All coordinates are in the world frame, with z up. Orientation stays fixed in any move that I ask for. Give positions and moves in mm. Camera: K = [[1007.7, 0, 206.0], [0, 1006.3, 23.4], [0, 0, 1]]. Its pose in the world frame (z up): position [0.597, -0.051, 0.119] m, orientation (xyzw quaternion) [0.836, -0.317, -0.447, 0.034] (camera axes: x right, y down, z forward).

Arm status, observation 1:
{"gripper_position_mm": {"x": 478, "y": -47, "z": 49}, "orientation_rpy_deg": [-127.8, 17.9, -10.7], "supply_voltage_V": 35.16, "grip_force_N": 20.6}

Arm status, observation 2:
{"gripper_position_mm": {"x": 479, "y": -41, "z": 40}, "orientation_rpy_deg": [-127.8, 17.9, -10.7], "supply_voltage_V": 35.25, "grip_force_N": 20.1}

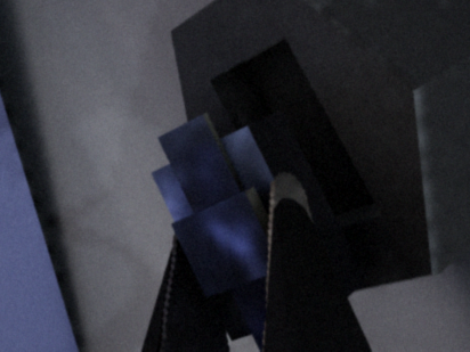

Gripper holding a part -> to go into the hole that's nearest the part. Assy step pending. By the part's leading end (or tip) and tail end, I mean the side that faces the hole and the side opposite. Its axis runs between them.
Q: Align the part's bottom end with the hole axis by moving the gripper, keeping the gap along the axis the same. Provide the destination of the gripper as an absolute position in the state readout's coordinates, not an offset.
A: {"x": 487, "y": -34, "z": 40}
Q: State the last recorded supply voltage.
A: 35.25 V
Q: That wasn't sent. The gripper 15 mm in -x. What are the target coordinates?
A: {"x": 464, "y": -41, "z": 40}
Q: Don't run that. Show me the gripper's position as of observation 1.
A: {"x": 478, "y": -47, "z": 49}
